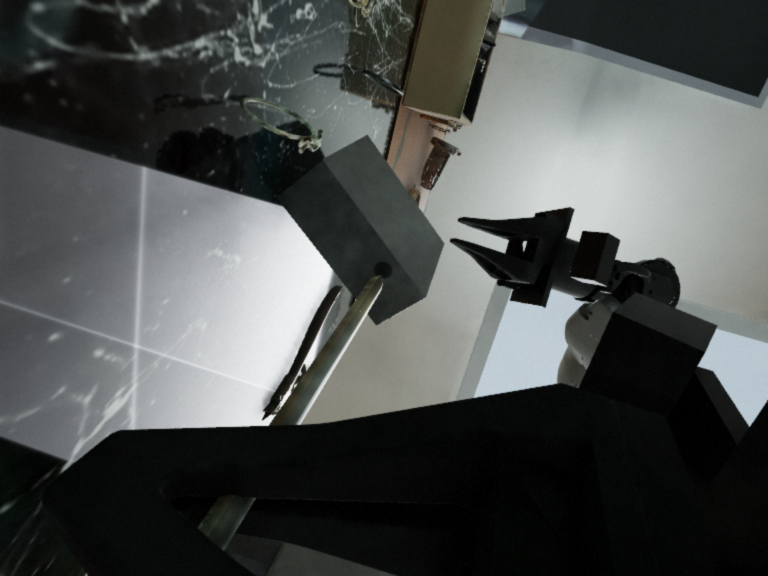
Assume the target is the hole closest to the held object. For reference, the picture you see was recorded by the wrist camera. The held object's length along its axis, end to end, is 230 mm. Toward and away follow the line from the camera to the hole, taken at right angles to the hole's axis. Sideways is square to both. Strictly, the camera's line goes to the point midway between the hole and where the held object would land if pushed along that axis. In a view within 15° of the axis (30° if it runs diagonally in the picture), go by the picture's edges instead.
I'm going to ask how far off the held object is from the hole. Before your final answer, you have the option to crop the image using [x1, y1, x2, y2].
[340, 230, 440, 330]
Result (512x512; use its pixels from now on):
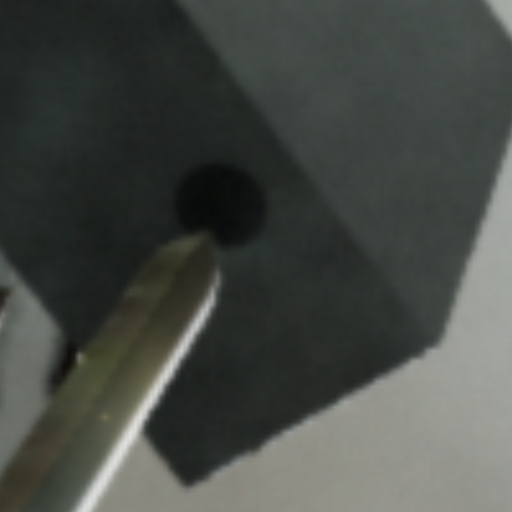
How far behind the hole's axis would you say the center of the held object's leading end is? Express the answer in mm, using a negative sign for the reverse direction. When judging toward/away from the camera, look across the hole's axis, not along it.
1.7
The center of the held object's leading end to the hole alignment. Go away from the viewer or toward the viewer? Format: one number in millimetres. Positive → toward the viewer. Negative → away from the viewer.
1.7
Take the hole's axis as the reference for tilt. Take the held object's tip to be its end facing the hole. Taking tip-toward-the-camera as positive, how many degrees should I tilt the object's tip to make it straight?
3 degrees
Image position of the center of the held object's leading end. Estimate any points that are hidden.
(207, 238)
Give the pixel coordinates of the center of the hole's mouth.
(220, 206)
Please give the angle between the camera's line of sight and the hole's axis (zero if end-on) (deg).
26
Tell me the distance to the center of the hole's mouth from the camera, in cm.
16.7 cm
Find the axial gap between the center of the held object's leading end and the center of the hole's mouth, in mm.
1.7
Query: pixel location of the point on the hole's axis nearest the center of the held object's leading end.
(214, 216)
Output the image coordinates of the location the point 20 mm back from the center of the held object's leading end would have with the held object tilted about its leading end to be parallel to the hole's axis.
(129, 371)
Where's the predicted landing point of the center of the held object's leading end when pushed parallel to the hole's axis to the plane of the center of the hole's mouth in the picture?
(213, 227)
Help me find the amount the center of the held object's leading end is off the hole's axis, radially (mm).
1.7
